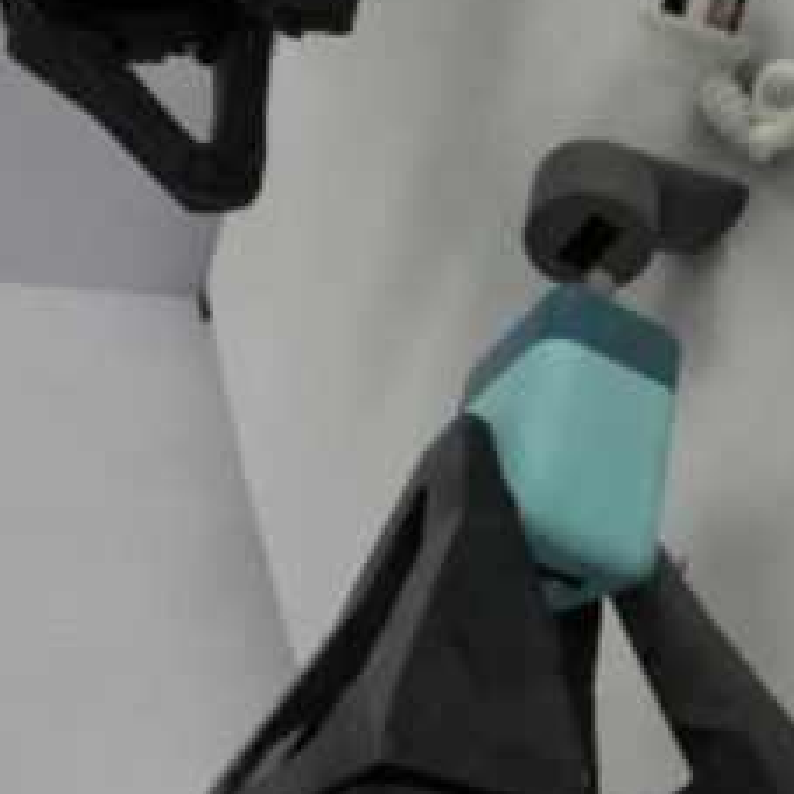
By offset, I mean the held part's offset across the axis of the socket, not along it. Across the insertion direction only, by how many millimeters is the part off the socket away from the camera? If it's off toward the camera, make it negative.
-9.8 mm

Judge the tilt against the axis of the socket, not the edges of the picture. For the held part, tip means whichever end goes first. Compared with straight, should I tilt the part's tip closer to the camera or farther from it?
Farther from the camera.

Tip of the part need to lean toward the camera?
No

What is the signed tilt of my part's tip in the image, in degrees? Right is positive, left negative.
5°

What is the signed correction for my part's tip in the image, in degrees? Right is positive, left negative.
-5°

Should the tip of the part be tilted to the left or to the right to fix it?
The tip should be tilted to the left.
